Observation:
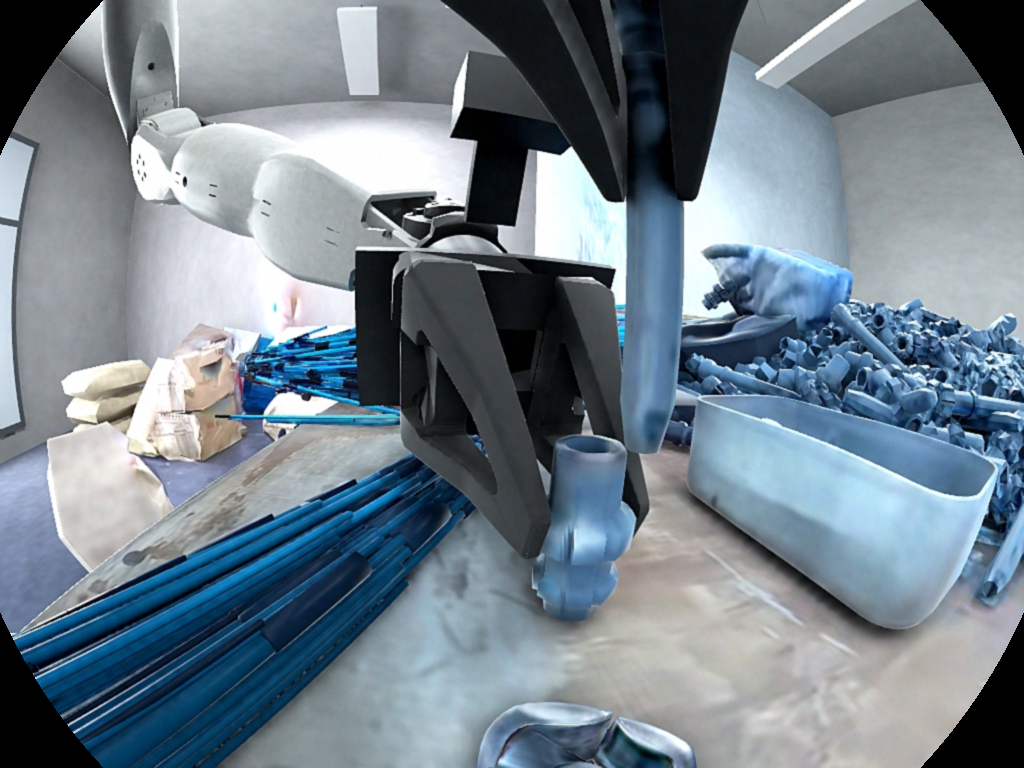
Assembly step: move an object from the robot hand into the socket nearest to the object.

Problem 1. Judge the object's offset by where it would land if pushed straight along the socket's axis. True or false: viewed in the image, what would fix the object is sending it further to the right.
False
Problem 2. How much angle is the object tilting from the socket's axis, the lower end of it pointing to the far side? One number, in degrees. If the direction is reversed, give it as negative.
1
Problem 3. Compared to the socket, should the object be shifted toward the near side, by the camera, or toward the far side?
Toward the far side, 3 mm.
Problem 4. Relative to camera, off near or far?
Near
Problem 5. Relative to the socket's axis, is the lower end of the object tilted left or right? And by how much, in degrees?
0 deg
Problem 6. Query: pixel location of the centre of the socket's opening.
(590, 444)
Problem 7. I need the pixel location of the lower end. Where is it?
(642, 447)
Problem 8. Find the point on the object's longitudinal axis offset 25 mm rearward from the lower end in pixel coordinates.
(653, 315)
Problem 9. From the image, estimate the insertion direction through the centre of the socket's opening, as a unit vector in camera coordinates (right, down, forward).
[-0.03, 0.99, 0.16]
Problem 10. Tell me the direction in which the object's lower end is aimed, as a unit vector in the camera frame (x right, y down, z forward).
[-0.03, 0.98, 0.18]
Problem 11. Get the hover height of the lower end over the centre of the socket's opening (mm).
1
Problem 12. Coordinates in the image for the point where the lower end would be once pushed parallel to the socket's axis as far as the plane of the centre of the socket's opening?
(641, 454)
